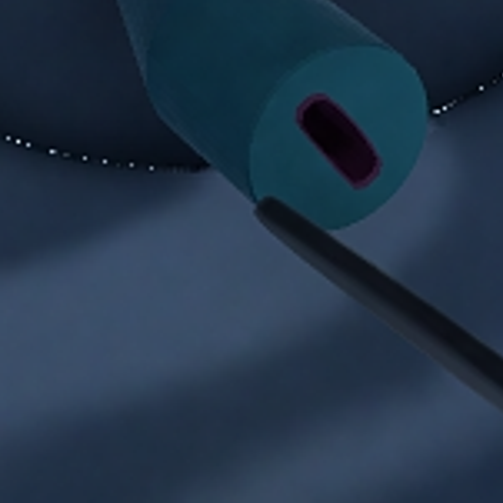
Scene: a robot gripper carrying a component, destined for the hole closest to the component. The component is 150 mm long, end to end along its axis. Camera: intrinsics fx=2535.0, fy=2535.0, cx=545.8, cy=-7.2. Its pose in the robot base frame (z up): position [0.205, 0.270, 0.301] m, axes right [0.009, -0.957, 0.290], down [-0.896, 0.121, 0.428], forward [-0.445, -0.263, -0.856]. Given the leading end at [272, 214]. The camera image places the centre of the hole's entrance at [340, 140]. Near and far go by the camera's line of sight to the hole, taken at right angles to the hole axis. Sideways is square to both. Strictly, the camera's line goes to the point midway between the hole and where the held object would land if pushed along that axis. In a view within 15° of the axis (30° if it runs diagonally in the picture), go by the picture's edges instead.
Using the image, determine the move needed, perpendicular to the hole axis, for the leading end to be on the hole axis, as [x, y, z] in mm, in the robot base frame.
[-1.1, -12.5, -3.9]
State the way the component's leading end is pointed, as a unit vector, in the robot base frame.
[-0.06, 0.33, -0.94]
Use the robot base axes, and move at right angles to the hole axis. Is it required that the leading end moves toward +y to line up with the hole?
No
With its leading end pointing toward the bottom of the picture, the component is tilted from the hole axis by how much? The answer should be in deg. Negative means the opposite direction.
4
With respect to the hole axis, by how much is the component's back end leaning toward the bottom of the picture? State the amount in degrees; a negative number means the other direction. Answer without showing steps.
-4
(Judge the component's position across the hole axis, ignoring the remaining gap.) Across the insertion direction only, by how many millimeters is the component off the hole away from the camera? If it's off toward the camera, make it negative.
-9 mm
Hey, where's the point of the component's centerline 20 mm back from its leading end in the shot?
[390, 301]
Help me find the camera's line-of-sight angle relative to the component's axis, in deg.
39 deg
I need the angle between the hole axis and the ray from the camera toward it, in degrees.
40 deg
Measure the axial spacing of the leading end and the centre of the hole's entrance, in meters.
0.010 m
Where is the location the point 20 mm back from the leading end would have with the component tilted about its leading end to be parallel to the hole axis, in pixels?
[383, 315]
